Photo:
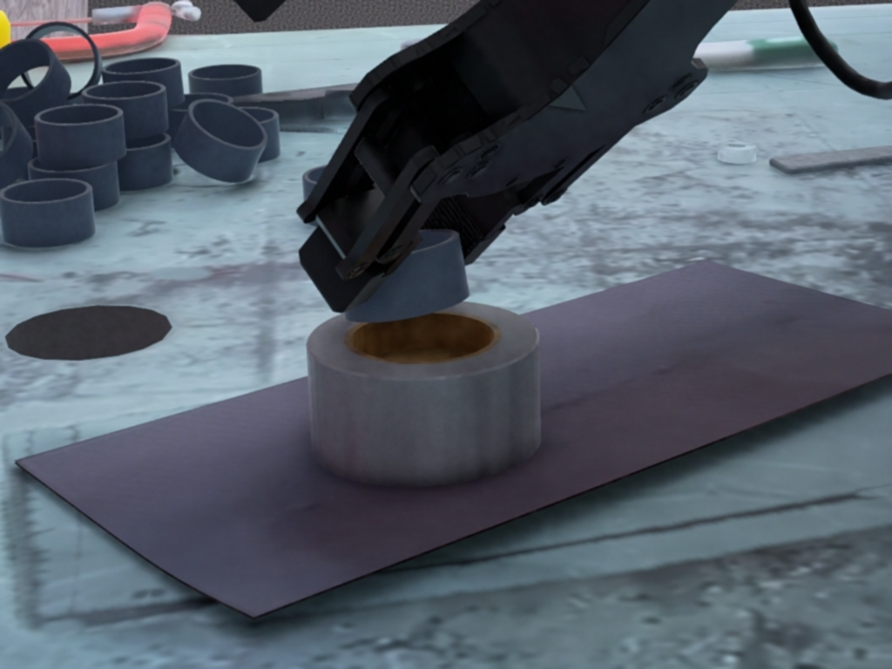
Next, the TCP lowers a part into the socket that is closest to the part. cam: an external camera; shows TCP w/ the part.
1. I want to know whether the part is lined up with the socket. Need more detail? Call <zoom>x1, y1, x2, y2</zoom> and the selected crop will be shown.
<zoom>250, 170, 520, 440</zoom>
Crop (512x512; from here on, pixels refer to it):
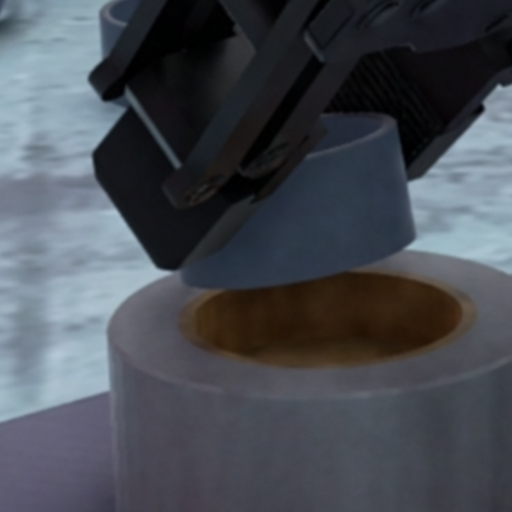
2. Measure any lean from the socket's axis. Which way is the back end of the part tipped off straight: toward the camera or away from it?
The back end is tipped away from the camera.
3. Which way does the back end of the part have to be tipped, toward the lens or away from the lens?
Toward the lens
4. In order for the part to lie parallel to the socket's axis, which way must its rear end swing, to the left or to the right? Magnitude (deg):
Right, 8°
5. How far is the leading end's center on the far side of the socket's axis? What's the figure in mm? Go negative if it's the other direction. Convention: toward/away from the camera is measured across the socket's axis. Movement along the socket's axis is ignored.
+8.0
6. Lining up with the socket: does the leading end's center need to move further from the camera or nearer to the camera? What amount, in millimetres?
Nearer, 8.0 mm
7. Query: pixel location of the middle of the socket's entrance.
(327, 315)
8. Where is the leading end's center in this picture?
(298, 256)
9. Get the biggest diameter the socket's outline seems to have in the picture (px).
270 px
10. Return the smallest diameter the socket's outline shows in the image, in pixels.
91 px
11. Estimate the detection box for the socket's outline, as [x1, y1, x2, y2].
[192, 271, 462, 363]
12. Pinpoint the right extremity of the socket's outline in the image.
(463, 311)
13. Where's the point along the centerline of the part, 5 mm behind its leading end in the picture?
(290, 216)
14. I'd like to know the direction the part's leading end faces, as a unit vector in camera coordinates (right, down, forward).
[0.18, 0.96, 0.22]
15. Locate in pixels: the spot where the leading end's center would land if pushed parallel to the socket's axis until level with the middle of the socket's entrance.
(299, 294)
